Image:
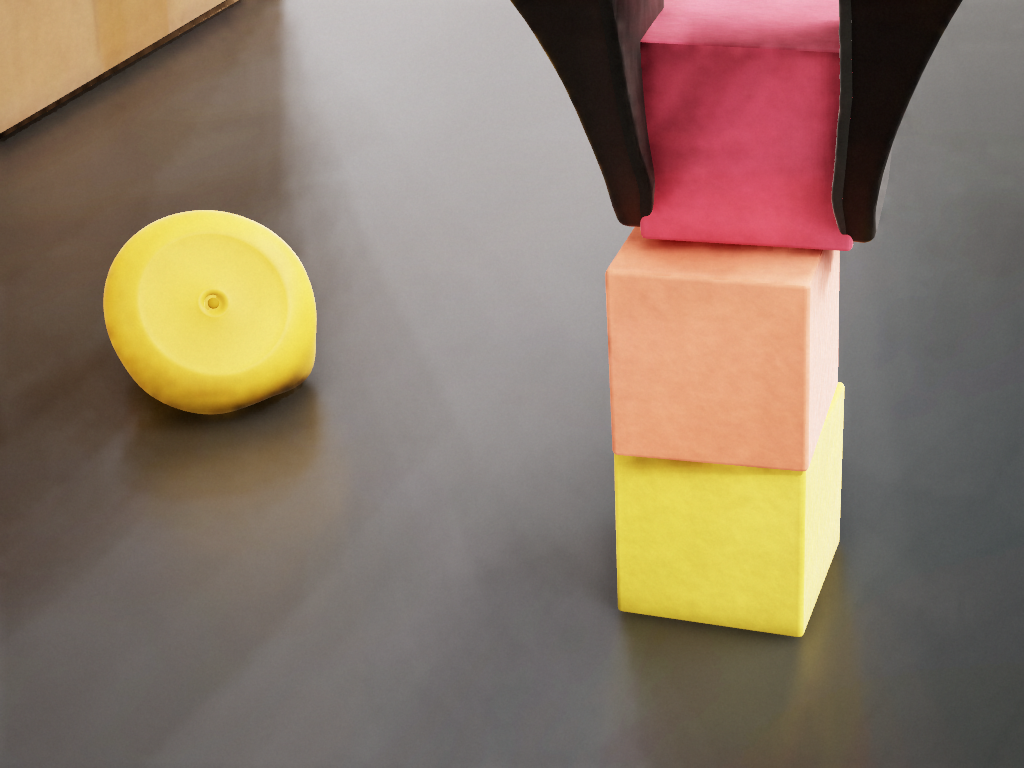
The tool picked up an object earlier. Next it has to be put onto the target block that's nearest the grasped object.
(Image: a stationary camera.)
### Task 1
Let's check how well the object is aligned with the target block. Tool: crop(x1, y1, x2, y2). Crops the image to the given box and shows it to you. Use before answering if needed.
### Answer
crop(514, 0, 1024, 510)
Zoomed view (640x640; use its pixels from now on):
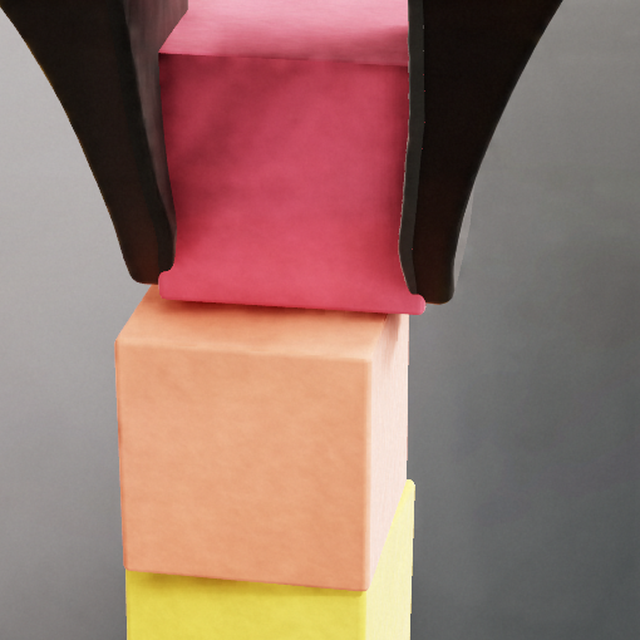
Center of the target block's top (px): (265, 299)
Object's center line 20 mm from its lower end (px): (307, 125)
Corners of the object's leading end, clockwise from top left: (197, 209), (444, 222), (424, 318), (155, 301)
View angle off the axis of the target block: 68 degrees
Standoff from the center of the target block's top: 1 mm
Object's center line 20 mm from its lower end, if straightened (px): (305, 124)
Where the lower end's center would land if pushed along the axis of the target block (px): (304, 269)
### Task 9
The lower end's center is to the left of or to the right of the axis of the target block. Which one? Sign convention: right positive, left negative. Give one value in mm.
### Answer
5
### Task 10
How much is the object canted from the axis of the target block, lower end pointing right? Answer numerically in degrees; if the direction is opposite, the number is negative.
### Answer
-1
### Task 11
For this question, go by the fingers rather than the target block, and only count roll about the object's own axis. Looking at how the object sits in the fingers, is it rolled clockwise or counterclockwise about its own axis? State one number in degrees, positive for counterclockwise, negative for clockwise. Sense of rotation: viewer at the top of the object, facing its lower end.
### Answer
2
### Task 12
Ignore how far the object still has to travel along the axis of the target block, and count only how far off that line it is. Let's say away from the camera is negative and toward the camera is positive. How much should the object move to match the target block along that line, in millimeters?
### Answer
+11 mm
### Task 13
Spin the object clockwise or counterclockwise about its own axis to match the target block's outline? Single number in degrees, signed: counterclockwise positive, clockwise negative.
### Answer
-3
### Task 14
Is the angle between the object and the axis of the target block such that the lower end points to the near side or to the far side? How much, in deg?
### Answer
1 degree to the far side
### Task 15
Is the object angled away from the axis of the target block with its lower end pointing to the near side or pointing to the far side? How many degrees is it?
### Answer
1 degree to the far side
